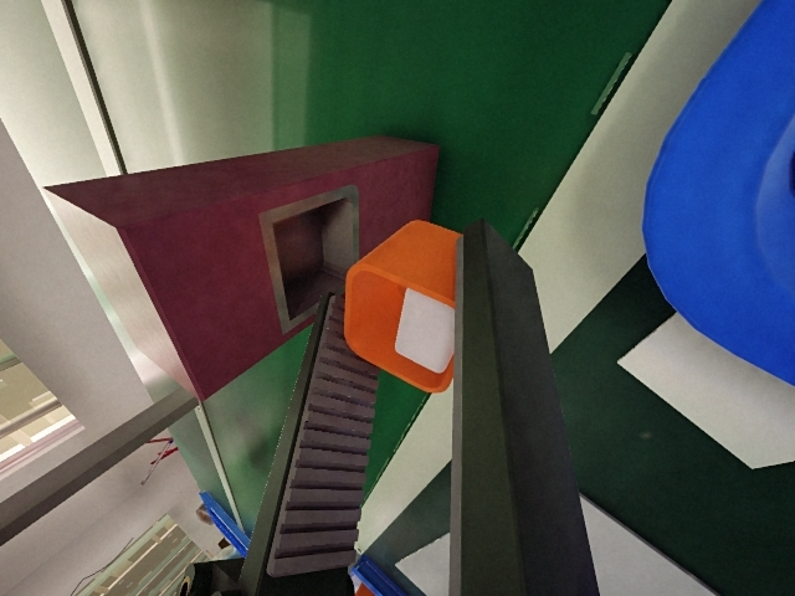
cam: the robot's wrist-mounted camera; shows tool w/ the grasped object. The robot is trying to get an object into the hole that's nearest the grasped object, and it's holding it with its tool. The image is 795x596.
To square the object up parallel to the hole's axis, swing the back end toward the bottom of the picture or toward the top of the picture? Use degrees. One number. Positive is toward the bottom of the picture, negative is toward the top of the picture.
-2

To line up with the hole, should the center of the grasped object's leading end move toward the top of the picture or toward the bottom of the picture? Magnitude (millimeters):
up, 0.1 mm

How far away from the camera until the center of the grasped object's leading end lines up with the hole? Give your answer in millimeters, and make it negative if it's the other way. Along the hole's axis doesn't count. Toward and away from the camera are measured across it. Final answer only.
0.2

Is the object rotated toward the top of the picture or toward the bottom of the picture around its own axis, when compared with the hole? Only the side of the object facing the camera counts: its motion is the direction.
down

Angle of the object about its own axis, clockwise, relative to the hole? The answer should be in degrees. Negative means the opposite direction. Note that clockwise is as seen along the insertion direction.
-2

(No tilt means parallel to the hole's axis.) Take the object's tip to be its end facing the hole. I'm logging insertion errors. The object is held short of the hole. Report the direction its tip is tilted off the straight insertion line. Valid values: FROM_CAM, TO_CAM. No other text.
TO_CAM

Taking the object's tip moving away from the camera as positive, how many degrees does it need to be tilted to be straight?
7°
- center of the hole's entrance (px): (321, 256)
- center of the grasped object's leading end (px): (375, 278)
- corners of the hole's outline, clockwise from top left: (272, 223), (352, 194), (354, 278), (289, 321)
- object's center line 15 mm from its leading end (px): (420, 298)
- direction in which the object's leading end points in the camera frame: [-0.87, -0.39, 0.28]
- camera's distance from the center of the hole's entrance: 10.7 cm

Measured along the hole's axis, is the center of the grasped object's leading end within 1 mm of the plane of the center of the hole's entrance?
no
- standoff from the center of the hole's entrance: 22.4 mm
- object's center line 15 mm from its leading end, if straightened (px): (419, 296)
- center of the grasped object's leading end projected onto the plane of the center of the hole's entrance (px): (321, 256)
